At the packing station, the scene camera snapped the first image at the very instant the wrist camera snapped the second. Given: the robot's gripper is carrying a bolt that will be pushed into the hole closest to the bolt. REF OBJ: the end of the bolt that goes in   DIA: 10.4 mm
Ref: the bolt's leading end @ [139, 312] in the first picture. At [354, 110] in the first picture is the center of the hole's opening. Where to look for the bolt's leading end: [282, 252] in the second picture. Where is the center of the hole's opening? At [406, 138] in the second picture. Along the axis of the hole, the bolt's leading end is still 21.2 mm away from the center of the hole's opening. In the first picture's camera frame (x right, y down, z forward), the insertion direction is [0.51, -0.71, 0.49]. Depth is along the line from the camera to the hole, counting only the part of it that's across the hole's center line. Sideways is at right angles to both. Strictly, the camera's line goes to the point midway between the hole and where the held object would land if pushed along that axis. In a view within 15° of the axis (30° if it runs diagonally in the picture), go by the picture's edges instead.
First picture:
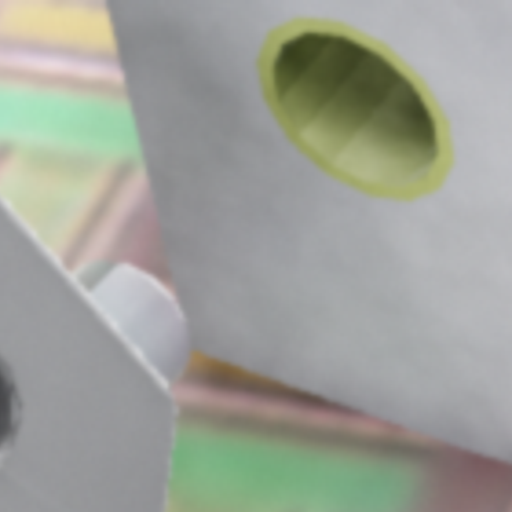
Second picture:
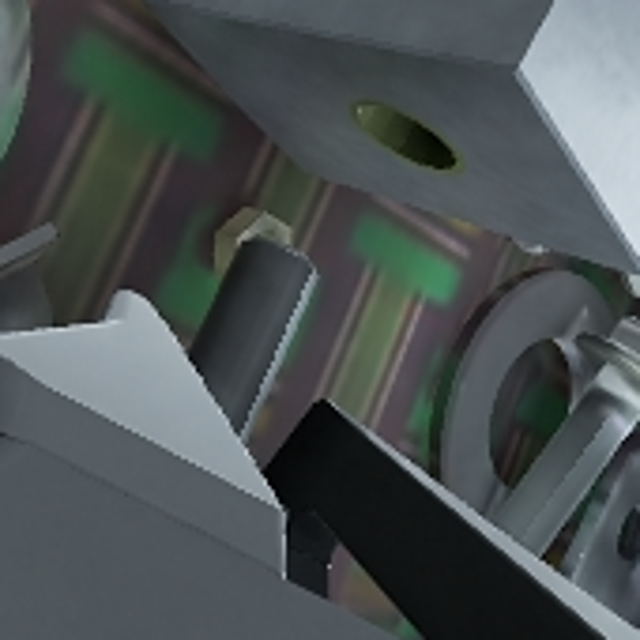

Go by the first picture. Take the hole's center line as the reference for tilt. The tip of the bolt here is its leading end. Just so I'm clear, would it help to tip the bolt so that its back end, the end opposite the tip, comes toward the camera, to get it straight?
No

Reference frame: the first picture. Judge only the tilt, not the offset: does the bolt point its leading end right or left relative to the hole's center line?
right

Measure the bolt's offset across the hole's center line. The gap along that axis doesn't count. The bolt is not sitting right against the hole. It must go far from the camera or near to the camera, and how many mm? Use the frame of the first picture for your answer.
Near to the camera, by 5.9 mm.

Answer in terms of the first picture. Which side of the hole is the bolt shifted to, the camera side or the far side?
The far side, 5.9 mm.

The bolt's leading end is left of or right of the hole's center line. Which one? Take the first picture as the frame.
left

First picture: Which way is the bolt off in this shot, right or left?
It's off to the left.

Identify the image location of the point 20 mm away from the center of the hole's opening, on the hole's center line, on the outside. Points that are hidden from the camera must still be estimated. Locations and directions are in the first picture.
[204, 290]

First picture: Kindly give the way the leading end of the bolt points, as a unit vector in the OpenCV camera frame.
[0.51, -0.63, 0.59]

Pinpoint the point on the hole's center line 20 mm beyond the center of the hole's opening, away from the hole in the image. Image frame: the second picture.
[329, 273]

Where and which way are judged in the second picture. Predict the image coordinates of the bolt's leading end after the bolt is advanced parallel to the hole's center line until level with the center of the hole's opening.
[366, 109]

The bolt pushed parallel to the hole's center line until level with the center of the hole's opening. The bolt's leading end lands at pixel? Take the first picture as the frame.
[297, 125]

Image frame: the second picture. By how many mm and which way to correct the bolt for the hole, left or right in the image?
6.1 mm right

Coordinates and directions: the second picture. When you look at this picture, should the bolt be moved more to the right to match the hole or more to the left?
right

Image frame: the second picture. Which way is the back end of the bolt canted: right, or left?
It's canted right.
